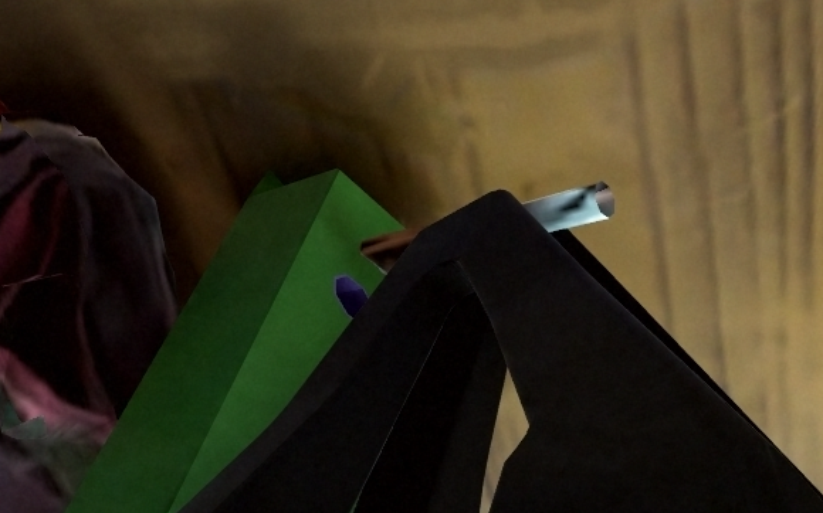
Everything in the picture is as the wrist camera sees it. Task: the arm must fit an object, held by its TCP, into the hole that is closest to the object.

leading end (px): [368, 261]
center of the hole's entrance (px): [355, 301]
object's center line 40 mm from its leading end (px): [593, 203]
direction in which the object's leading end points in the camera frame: [-0.83, 0.25, 0.50]
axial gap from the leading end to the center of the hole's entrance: 0.17 cm
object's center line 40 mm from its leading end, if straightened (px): [592, 209]
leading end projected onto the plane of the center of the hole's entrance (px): [361, 263]

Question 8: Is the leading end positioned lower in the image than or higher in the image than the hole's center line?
higher

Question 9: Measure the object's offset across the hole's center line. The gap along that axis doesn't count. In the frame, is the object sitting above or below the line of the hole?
Above

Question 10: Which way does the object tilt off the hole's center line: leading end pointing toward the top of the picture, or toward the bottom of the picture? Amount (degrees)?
down, 1°

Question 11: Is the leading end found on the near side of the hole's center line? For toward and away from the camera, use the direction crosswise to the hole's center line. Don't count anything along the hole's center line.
no

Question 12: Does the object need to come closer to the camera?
Yes.

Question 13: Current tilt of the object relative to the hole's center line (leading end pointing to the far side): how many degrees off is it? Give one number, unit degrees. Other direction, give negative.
-1
